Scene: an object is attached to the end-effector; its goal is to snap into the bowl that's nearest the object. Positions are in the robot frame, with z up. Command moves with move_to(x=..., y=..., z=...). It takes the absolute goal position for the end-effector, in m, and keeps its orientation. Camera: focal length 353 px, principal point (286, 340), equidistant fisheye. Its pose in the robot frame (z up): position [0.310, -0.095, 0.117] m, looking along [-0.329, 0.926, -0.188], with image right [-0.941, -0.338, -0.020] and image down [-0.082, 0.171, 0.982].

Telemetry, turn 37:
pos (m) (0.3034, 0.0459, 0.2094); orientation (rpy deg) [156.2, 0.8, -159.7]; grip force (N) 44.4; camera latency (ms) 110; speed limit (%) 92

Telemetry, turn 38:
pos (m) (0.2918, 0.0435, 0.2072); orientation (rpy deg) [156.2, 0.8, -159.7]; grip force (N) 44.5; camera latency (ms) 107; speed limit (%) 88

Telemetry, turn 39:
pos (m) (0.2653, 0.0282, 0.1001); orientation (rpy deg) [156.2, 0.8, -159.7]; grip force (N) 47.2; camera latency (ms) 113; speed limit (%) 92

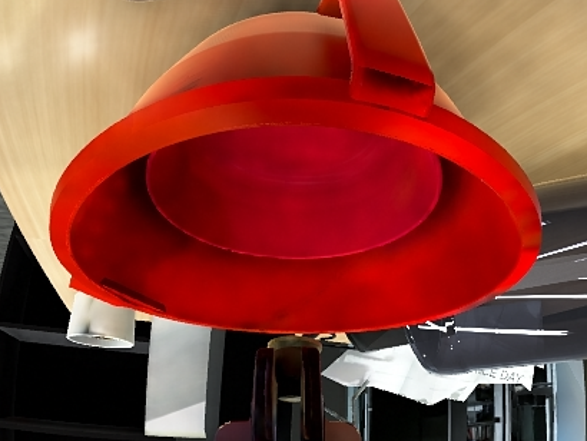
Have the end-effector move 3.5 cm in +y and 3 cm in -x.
move_to(x=0.2353, y=0.0632, z=0.1001)

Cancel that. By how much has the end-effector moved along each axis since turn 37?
(-0.0381, -0.0177, -0.1093)
